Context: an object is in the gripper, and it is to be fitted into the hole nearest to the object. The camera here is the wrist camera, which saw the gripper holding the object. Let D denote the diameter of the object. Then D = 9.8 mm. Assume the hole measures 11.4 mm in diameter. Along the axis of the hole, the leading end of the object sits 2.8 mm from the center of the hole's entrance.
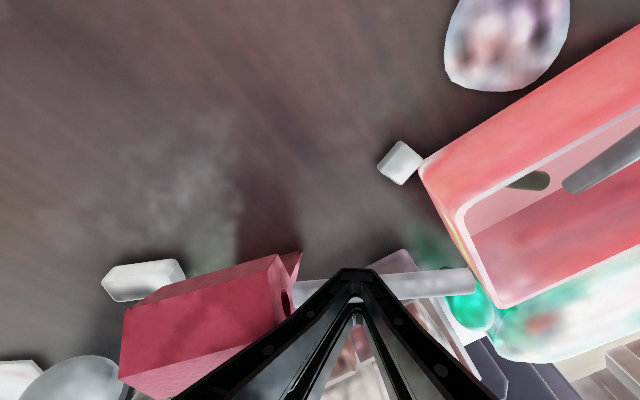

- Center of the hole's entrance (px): x=286, y=303
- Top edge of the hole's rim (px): x=283, y=288
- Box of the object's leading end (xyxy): [291, 282, 295, 307]
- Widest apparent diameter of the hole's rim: 31 px
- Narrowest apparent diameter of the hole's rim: 8 px
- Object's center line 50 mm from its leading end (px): x=417, y=284
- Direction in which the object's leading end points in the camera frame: [-1.00, 0.09, 0.03]
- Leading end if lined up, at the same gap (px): x=292, y=301
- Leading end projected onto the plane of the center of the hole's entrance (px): x=287, y=296
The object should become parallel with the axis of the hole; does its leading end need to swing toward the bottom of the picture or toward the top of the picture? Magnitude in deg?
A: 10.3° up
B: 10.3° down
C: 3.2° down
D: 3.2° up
B
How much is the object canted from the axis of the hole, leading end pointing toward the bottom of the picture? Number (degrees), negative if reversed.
-10.3
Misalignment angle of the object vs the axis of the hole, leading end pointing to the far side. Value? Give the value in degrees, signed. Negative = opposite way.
-4.3
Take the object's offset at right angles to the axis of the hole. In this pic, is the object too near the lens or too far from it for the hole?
Too far
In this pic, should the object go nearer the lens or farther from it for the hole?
Nearer
